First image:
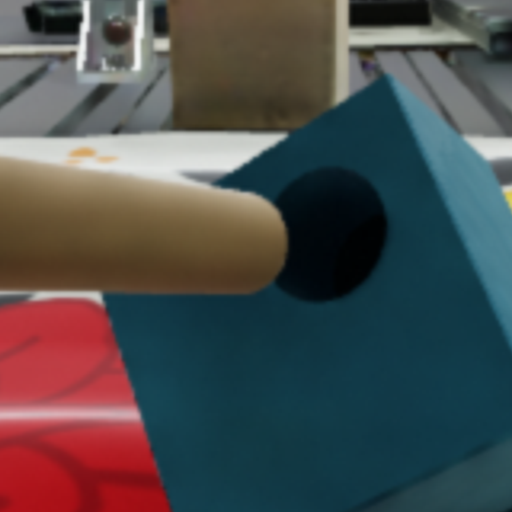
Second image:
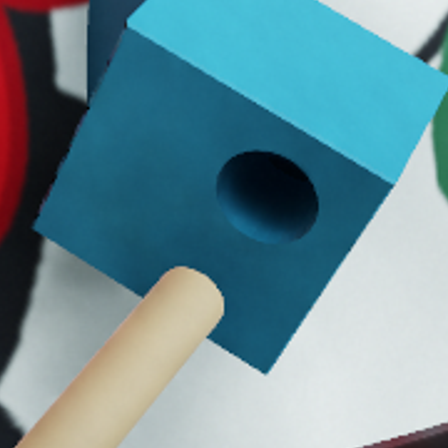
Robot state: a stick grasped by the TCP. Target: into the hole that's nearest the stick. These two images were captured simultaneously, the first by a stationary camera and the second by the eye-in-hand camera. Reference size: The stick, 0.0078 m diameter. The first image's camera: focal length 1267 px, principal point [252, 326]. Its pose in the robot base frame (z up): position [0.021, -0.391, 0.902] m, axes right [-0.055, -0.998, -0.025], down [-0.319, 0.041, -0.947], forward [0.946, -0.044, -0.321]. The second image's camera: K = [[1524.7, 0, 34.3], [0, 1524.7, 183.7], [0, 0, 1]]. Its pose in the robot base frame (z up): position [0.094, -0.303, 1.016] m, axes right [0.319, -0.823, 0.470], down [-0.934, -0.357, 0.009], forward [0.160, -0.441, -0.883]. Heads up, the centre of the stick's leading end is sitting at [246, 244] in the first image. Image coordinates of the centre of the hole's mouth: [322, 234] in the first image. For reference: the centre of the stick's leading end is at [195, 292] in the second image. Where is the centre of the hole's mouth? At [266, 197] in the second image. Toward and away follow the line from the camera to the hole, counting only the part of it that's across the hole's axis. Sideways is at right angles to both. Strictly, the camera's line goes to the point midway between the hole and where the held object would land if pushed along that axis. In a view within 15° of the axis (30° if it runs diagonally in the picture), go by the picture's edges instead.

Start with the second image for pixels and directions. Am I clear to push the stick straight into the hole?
Not yet. Tilt the stick's tail end 5° right and 11° closer to the camera, pivoting on its leading end. Shift the stick 0.5 cm closer to the camera. Then guide it straight in.

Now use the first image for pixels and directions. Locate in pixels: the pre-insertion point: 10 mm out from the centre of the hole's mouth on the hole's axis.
[267, 203]

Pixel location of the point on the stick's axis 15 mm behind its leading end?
[134, 234]

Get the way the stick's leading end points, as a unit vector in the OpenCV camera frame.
[0.50, -0.01, 0.87]

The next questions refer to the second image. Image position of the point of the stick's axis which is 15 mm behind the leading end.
[123, 380]

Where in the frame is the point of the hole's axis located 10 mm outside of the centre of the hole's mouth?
[236, 242]

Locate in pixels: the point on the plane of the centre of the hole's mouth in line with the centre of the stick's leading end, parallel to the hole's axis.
[242, 222]

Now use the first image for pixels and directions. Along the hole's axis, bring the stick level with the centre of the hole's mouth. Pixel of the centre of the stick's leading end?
[333, 286]

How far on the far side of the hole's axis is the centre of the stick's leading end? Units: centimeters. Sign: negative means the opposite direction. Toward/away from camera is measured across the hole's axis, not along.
-0.3

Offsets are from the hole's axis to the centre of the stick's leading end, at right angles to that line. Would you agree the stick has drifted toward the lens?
Yes
